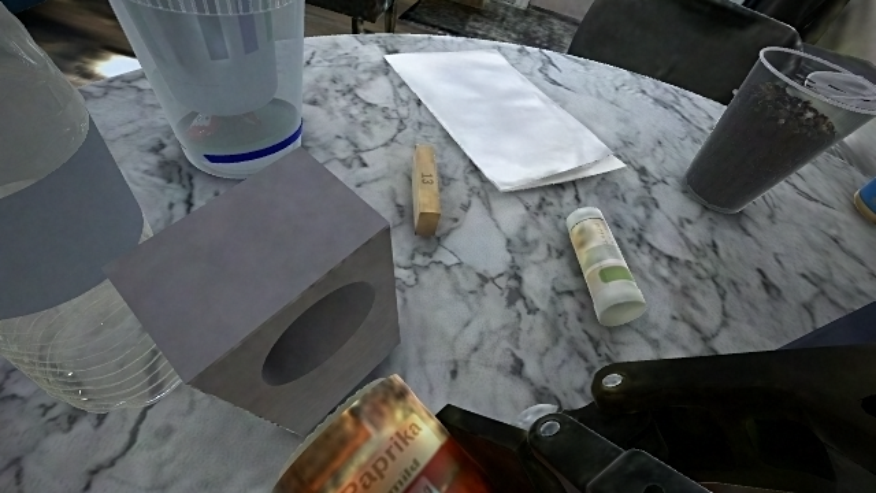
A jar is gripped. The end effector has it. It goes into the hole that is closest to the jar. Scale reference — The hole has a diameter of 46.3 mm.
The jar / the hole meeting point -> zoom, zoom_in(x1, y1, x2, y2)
zoom_in(0, 93, 400, 493)
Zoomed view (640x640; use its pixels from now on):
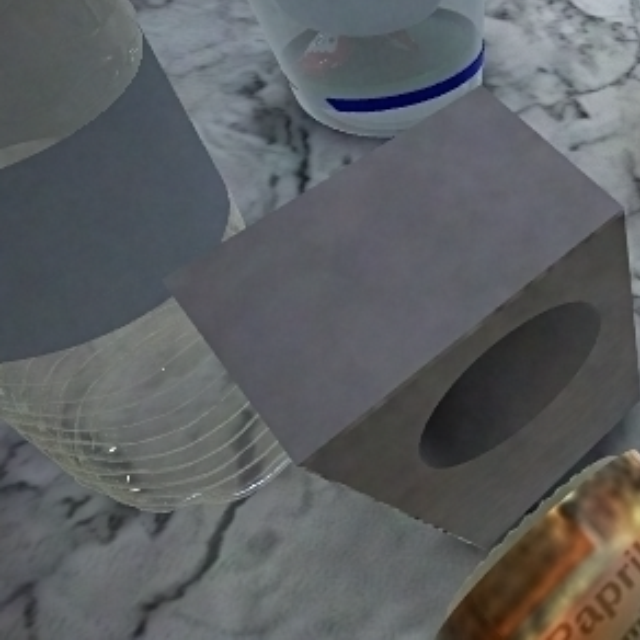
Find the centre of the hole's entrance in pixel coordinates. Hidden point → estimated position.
(519, 384)
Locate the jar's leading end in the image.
(535, 528)
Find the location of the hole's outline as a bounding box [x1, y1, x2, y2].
[419, 301, 600, 468]
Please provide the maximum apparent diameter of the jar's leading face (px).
238
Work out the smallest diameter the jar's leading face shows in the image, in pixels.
34
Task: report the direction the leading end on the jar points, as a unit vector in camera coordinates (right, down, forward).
[-0.71, -0.65, 0.28]
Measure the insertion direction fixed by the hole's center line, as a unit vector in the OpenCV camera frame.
[-0.72, -0.61, 0.32]
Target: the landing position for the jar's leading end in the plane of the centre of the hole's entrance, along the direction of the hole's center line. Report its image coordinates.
(451, 430)
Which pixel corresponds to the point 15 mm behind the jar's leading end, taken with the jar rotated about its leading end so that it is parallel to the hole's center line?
(589, 592)
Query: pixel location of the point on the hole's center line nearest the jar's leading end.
(600, 471)
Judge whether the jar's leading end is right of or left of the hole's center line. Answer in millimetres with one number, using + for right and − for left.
-15.4
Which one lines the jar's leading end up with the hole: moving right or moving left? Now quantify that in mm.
15.4 mm right
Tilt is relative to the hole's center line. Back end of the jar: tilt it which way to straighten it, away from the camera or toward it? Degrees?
Toward the camera, 3°
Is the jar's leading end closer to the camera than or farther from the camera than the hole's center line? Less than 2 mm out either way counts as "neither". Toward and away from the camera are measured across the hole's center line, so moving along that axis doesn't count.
Closer
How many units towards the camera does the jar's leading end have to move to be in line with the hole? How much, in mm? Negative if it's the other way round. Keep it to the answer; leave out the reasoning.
-5.7
